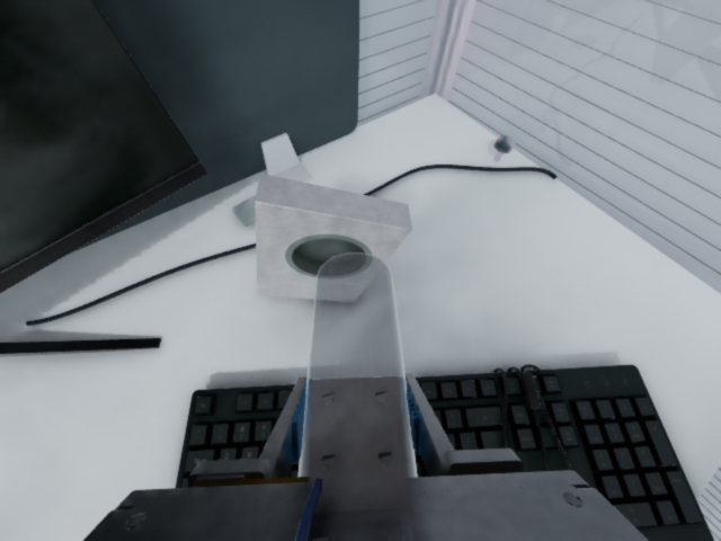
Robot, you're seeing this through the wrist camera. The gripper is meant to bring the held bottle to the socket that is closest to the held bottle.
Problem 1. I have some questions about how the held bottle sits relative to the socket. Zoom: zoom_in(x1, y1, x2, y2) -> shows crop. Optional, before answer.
zoom_in(210, 210, 410, 410)
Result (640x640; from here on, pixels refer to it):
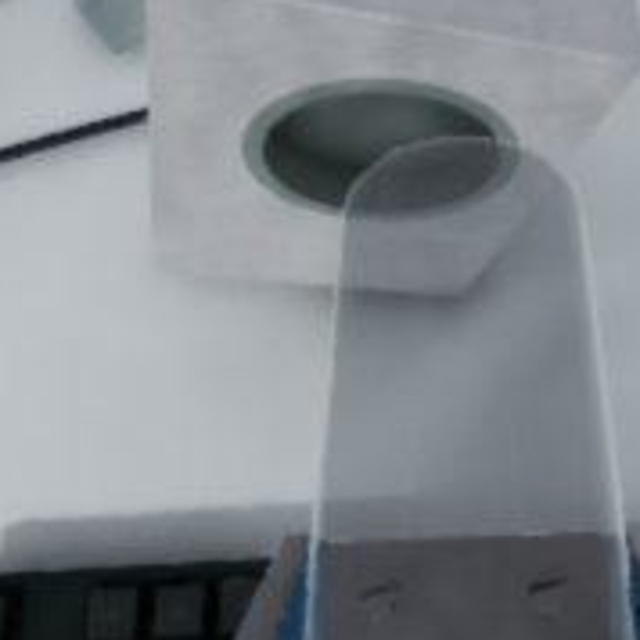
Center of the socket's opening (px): x=383, y=159
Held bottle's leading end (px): x=463, y=204
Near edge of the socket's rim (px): x=377, y=91
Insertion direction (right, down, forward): [-0.04, -0.88, 0.47]
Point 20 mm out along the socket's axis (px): x=382, y=226
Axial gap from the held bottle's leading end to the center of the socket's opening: 14.0 mm
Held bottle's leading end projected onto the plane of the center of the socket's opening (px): x=462, y=159
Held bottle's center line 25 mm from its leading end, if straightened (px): x=466, y=293
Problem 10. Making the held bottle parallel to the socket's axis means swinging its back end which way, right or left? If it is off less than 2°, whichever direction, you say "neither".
neither
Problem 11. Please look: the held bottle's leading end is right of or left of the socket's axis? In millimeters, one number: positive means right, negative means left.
+21.3
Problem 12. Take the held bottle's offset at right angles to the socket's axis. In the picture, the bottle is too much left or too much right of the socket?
Too much right
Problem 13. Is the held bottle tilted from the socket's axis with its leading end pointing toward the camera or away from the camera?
Away
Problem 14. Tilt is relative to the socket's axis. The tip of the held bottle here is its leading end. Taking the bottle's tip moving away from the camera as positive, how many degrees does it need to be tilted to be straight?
-9°
